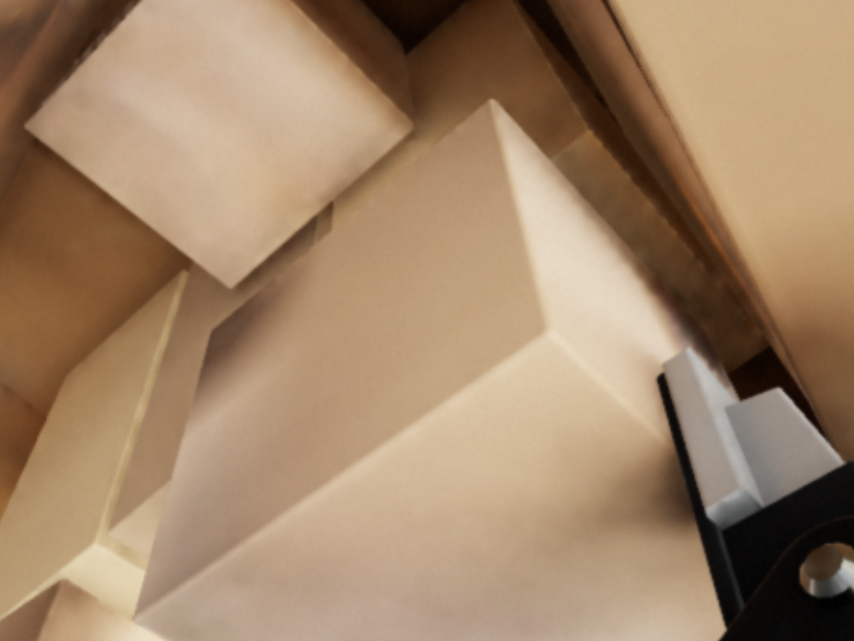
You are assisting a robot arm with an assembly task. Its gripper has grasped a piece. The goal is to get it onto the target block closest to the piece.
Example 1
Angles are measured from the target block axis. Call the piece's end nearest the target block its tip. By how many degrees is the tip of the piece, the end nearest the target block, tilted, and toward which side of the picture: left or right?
2° to the right

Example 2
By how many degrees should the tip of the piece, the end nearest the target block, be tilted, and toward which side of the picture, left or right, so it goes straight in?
2° to the left

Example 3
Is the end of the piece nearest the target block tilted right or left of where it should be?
right

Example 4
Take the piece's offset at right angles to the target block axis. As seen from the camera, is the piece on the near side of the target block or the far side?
near

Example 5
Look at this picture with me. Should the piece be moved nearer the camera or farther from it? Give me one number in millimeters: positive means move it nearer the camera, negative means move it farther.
-8.8 mm

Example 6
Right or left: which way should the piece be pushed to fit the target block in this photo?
It should be pushed to the right.

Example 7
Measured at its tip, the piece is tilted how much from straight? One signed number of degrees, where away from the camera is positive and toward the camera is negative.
-2°
